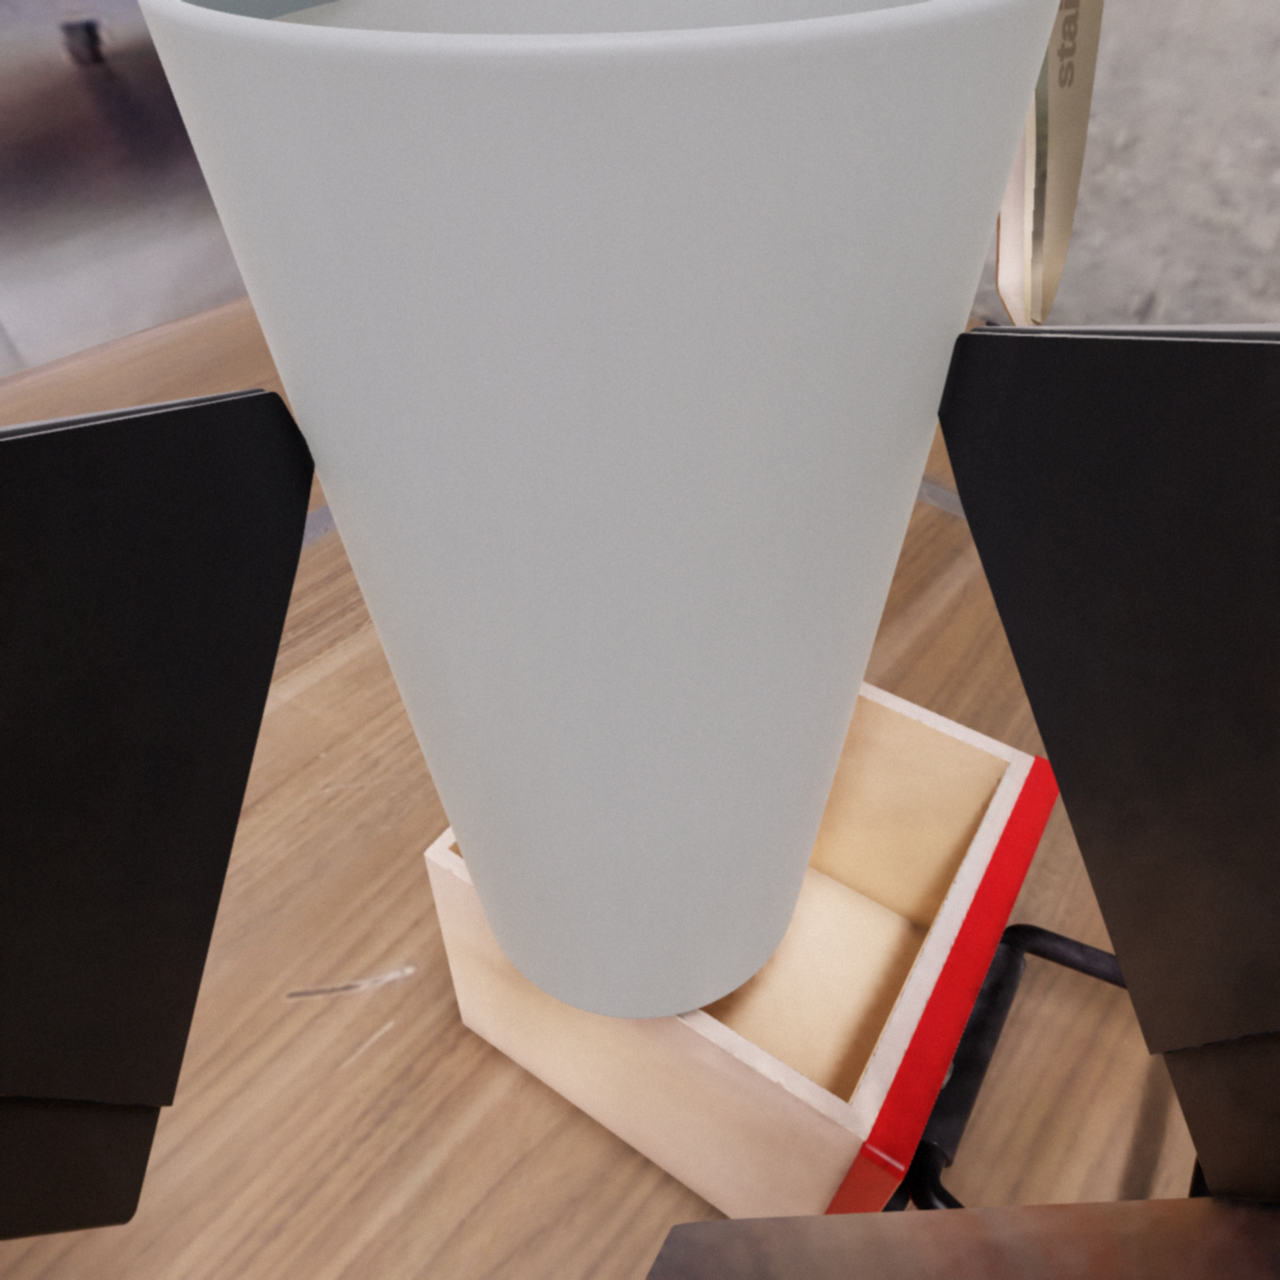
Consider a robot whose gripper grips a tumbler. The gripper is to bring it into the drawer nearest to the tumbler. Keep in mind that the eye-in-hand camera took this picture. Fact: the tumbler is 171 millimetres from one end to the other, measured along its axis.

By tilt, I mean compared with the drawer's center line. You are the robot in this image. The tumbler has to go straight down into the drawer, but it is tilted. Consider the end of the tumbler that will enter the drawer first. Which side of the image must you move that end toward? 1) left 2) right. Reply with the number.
1
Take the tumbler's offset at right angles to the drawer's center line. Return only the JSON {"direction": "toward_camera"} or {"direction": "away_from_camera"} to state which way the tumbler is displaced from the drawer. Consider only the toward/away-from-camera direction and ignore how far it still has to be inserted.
{"direction": "toward_camera"}
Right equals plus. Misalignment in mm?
-22.7 mm
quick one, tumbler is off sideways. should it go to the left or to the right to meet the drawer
to the right
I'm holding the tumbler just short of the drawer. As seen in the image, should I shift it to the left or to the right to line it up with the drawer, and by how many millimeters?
To the right, 22.7 mm
